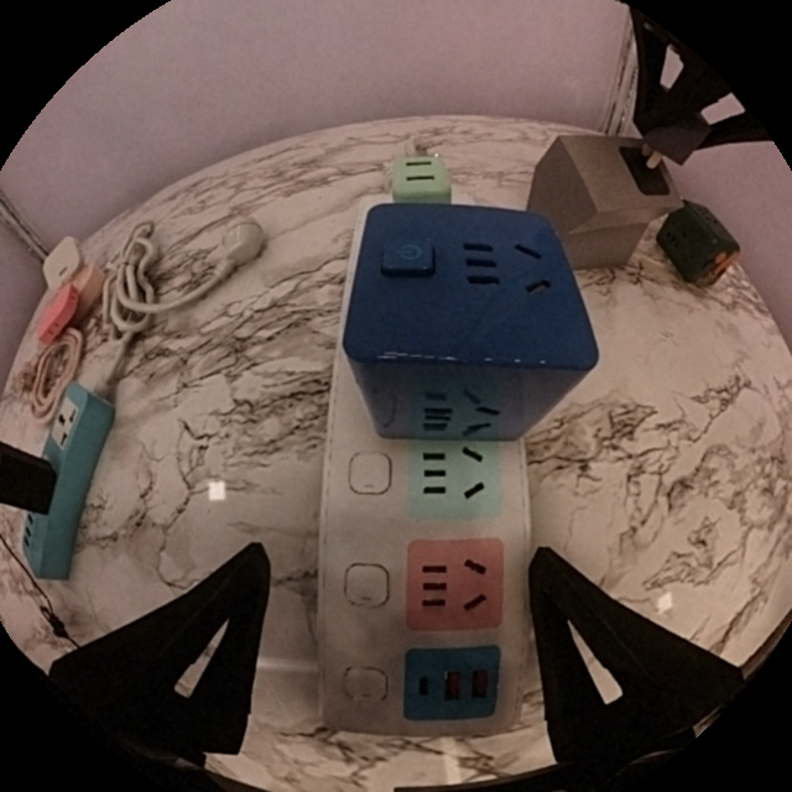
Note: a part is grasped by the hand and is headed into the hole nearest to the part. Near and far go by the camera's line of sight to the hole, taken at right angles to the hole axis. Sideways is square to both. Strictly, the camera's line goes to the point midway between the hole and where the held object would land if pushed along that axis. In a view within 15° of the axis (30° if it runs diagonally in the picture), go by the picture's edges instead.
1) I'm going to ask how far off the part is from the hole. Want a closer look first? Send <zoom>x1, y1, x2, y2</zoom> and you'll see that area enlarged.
<zoom>550, 90, 680, 220</zoom>
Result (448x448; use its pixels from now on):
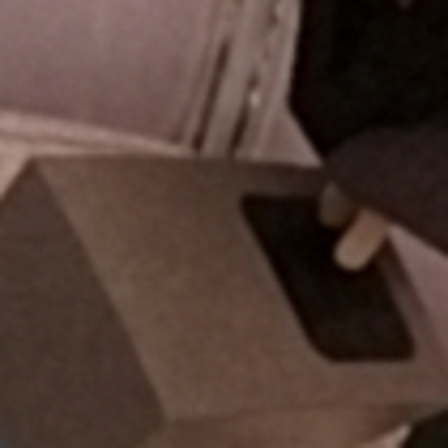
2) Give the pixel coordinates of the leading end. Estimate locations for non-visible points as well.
[334, 242]
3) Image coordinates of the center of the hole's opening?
[332, 276]
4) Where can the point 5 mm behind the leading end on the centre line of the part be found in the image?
[347, 224]
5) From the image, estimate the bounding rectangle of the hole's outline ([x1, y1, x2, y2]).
[229, 192, 423, 363]
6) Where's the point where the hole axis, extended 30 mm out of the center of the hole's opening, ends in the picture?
[437, 205]
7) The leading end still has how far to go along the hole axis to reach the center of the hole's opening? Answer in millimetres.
4.9 mm
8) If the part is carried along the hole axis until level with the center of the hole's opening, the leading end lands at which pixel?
[318, 253]
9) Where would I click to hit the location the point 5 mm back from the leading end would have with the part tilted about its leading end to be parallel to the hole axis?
[350, 230]
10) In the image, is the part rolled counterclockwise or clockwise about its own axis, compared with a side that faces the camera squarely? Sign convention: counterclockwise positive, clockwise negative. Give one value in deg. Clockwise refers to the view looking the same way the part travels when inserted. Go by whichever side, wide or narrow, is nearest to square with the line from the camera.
+30
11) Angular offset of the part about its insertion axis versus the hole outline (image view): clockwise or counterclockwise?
clockwise
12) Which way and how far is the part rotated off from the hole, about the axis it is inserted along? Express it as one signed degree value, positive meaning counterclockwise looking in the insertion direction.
-32°
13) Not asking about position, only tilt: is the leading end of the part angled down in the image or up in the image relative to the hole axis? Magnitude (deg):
down, 14 degrees
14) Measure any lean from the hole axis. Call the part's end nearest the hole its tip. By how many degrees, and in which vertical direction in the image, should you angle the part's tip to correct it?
14° up
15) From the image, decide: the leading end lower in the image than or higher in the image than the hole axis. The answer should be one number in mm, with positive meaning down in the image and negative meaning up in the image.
-4.5
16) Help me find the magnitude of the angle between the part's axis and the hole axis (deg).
18 degrees
